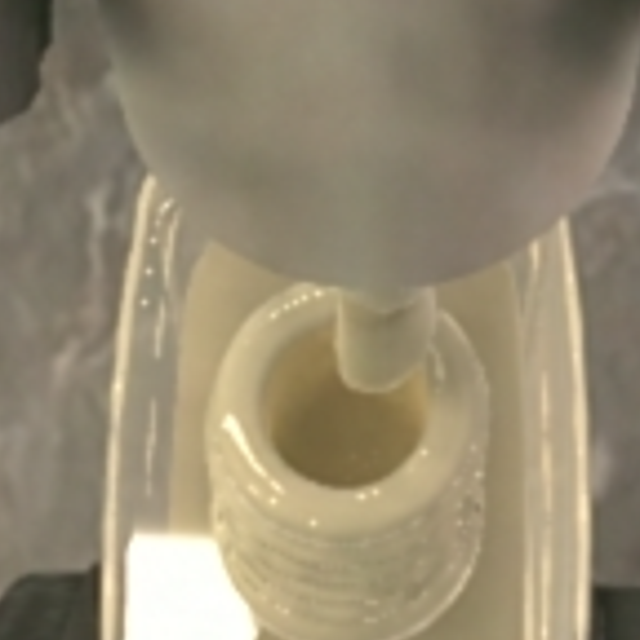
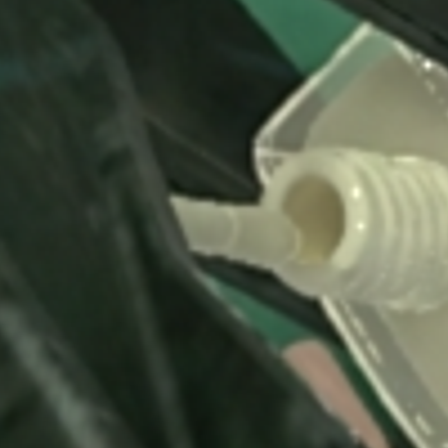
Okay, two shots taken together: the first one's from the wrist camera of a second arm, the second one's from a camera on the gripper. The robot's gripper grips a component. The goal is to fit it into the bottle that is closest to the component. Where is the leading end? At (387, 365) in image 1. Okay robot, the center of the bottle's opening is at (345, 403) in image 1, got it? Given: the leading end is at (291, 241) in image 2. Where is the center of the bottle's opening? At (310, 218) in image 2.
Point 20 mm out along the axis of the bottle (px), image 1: (334, 213)
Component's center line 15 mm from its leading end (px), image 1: (382, 212)
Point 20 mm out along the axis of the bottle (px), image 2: (150, 188)
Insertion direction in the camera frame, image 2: [0.59, 0.24, 0.77]
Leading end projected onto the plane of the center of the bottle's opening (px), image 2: (302, 243)
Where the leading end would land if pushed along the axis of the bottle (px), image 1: (388, 376)

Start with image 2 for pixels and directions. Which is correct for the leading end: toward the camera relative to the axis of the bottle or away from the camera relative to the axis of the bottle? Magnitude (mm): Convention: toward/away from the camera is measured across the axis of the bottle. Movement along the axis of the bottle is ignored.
Away, 0.3 mm

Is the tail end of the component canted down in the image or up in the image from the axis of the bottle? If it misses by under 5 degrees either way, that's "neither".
neither

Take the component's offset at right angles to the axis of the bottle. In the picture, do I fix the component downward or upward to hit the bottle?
Fix it upward in the picture.

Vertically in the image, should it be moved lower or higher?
Higher
